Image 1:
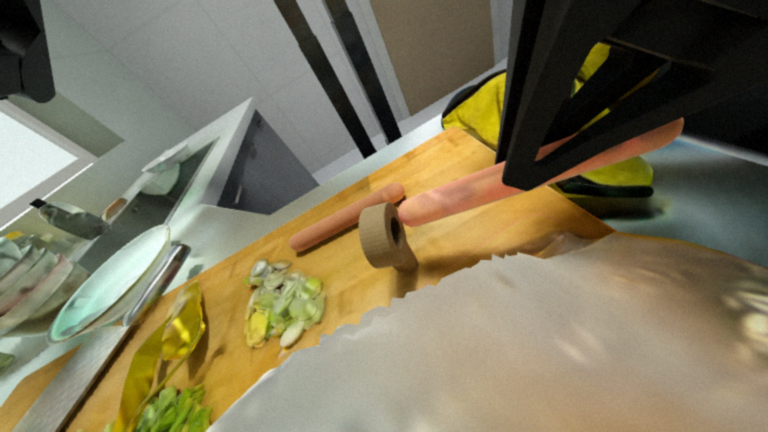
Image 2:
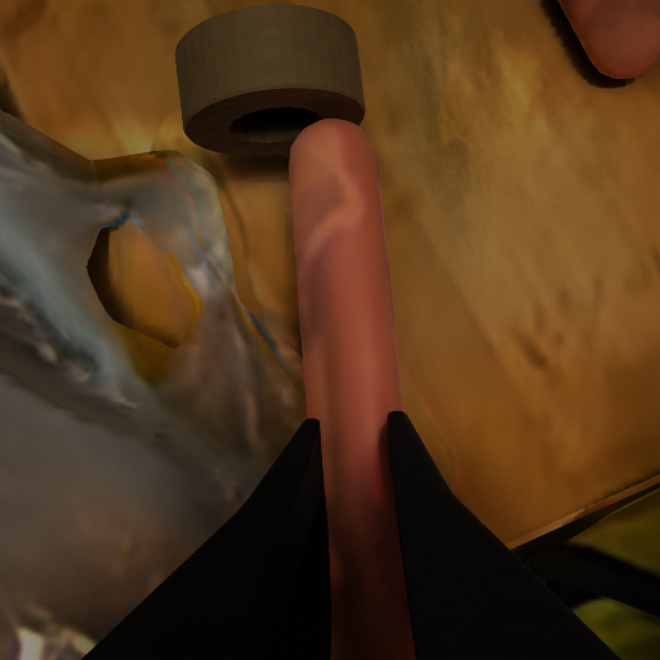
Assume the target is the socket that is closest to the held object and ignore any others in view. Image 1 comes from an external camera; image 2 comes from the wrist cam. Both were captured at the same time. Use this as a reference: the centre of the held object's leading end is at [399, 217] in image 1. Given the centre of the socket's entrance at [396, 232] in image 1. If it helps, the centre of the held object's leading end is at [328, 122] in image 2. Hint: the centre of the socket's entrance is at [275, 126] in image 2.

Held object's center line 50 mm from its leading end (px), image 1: [478, 189]
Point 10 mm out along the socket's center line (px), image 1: [412, 229]
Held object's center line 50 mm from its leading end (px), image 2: [350, 356]
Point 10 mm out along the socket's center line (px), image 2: [281, 171]
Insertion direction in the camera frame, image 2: [-0.12, -0.99, 0.04]
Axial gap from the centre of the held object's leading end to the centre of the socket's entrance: 1.8 mm
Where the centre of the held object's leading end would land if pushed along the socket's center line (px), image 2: [327, 114]
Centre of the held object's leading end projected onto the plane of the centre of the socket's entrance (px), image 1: [396, 217]

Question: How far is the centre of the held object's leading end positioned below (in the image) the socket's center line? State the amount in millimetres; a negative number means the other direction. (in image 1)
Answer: -9.1

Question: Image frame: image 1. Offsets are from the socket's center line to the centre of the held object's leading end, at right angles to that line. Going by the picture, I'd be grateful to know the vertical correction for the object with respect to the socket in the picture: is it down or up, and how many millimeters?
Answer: Down, 9.1 mm

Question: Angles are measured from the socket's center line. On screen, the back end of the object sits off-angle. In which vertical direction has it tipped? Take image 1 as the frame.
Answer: Up

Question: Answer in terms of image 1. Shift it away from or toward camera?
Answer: Toward

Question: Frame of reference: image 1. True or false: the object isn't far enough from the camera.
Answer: False

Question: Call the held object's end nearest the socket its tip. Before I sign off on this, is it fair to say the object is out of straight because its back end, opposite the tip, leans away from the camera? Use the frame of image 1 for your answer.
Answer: No

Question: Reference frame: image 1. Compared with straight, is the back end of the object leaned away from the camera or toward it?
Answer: Toward the camera

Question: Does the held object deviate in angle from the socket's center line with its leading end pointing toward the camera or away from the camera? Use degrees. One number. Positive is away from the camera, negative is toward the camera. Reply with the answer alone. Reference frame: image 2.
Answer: 7.5

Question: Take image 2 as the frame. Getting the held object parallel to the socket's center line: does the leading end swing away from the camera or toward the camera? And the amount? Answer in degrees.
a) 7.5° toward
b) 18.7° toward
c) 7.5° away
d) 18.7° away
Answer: a

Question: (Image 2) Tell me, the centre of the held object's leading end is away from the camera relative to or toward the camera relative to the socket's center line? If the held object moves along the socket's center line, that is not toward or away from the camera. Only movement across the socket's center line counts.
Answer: Toward
